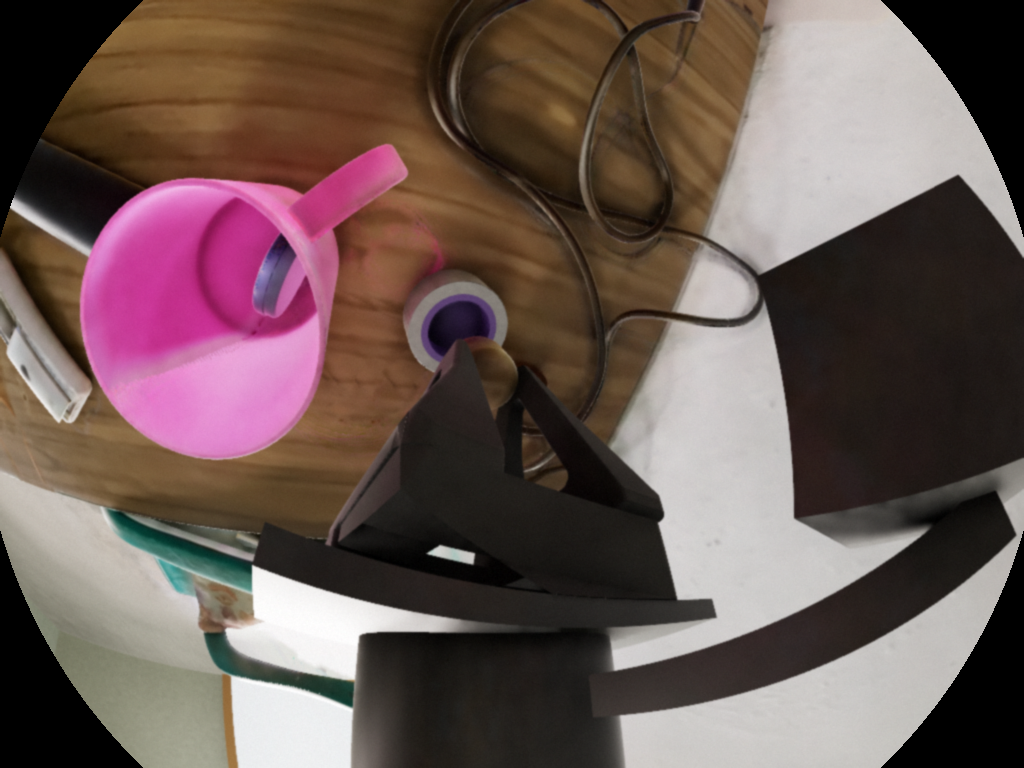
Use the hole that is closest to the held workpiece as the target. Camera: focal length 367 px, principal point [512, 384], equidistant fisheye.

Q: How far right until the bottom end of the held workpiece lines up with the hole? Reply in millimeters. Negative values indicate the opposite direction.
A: 1.8

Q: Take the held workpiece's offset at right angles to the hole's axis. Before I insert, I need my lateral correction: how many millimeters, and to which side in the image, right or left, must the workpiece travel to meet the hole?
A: 1.8 mm, right

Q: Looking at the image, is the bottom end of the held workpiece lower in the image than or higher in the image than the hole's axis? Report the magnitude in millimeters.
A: Lower, 1.9 mm

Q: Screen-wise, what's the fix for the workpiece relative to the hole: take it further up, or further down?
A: Take it further up on the screen.

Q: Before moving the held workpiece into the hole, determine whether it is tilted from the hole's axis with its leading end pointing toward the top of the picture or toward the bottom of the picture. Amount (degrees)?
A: Down, 11.7°

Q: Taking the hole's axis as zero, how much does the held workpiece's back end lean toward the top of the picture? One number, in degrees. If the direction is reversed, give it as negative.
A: 11.7

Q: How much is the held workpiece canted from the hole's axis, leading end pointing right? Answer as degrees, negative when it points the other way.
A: 3.3
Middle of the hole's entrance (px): [459, 330]
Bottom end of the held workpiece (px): [474, 366]
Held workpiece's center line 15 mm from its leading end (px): [483, 377]
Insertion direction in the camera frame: [-0.36, -0.50, 0.79]
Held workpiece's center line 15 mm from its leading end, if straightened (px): [485, 384]
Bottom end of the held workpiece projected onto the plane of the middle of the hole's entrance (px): [456, 335]
